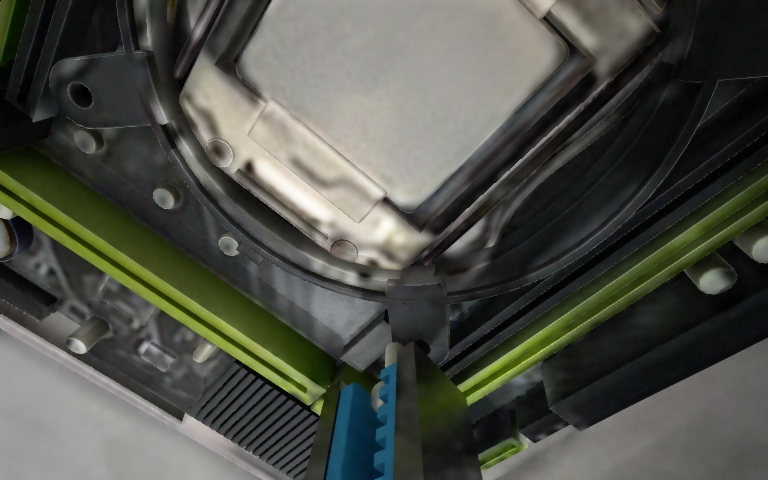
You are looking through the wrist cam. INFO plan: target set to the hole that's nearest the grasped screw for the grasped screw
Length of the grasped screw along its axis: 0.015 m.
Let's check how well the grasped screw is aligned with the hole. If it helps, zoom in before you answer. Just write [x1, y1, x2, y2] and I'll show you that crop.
[330, 290, 460, 420]
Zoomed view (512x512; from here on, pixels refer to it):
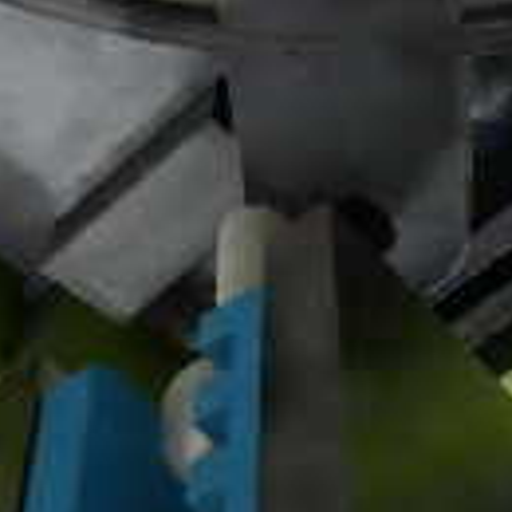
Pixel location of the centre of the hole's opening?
(355, 230)
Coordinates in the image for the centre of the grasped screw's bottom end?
(256, 227)
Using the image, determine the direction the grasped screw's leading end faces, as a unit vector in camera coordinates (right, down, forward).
[0.04, -0.49, 0.87]
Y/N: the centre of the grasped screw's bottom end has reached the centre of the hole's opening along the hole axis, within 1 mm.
yes
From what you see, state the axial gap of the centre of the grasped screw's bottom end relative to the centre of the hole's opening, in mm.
0.5 mm
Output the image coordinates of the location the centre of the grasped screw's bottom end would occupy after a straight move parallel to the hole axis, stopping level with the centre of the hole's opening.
(258, 221)
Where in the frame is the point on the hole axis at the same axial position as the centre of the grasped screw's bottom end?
(355, 236)
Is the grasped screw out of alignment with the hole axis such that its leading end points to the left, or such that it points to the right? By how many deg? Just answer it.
left, 7 degrees
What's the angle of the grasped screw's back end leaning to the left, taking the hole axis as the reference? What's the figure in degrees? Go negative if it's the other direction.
-7
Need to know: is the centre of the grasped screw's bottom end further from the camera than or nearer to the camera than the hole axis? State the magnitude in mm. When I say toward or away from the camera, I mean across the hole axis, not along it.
further, 0.6 mm
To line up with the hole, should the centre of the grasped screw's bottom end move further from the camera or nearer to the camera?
nearer
